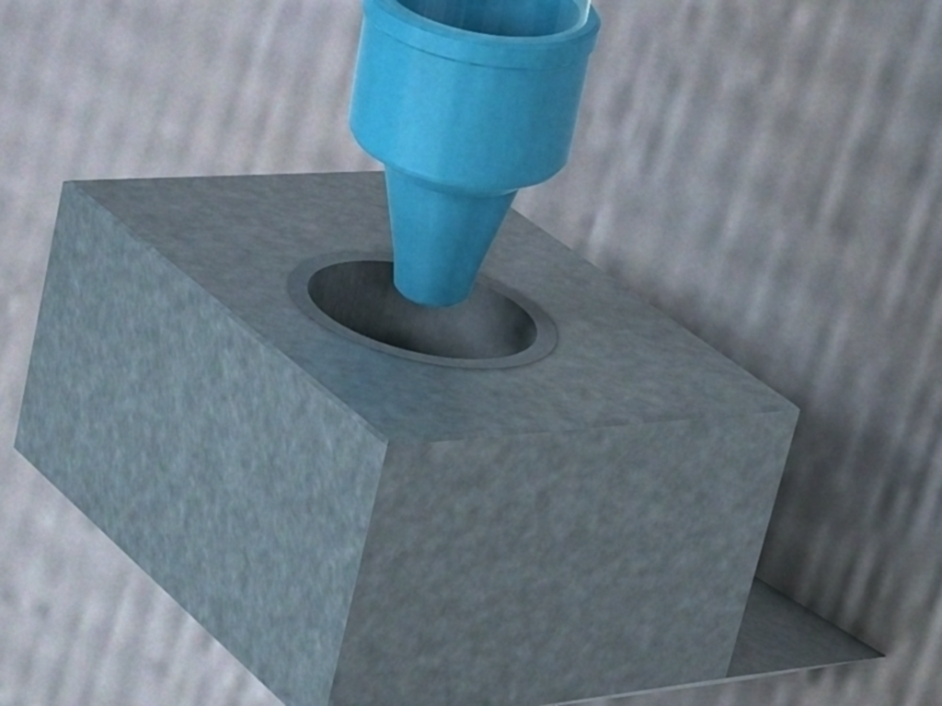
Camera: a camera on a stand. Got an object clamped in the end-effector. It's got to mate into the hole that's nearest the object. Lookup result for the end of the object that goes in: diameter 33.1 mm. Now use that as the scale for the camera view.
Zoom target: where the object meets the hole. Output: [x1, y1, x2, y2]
[200, 0, 660, 460]
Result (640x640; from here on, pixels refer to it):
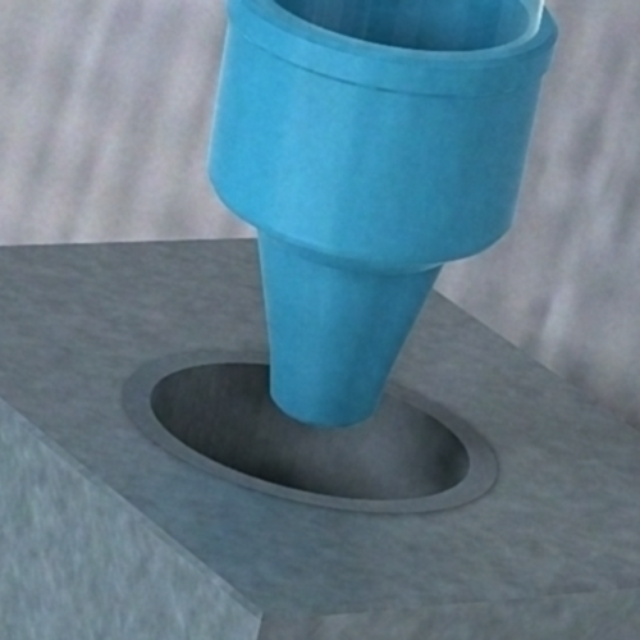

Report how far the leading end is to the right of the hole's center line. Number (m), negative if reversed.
0.0007

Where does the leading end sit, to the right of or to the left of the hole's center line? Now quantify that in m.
0.0007 m right

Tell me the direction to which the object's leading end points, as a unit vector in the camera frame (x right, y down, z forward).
[-0.16, 0.89, 0.43]

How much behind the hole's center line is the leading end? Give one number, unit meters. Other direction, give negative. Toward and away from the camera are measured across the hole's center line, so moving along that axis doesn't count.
0.0018

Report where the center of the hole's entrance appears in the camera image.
[310, 429]

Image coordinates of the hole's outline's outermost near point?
[296, 489]

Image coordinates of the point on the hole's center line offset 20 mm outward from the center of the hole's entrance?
[349, 259]

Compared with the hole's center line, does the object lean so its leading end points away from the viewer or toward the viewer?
Away

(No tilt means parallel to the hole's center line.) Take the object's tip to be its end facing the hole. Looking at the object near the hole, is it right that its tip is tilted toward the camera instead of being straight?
No

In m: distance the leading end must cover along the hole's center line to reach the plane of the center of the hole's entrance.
0.0020 m

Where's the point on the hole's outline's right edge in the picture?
[469, 466]

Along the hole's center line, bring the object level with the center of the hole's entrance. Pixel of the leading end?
[317, 425]

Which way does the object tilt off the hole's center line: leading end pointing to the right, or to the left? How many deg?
3 degrees right

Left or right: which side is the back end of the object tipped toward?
Left

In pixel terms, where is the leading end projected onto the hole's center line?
[314, 412]

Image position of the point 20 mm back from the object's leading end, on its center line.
[351, 240]

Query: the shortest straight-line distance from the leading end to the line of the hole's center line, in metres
0.0020
